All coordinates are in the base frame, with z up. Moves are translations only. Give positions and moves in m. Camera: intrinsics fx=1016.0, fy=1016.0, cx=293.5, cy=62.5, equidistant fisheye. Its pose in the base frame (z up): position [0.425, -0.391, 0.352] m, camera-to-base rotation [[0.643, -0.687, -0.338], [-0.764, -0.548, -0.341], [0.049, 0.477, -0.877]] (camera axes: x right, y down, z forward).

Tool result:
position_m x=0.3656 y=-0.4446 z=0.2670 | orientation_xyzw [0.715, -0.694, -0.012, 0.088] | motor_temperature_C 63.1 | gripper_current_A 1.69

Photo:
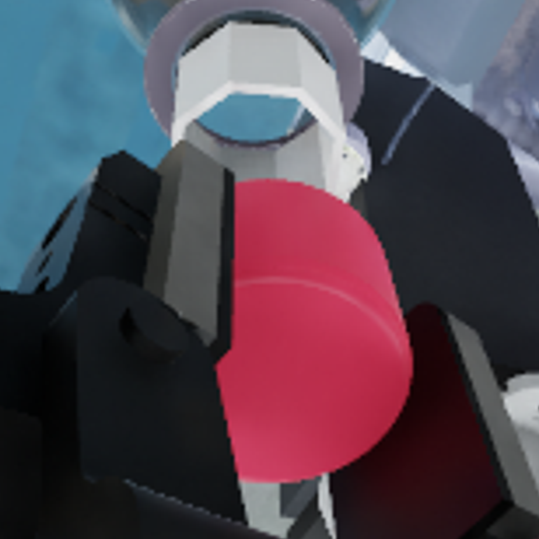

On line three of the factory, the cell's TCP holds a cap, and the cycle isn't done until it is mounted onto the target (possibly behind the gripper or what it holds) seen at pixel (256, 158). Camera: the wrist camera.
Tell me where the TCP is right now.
x=0.3656 y=-0.4446 z=0.2670

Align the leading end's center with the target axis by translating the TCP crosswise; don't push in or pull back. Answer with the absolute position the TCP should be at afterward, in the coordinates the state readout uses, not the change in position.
x=0.3697 y=-0.4401 z=0.2670

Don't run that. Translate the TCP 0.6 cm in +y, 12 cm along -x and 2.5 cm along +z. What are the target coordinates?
x=0.2456 y=-0.4386 z=0.2920

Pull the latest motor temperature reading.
63.1 C
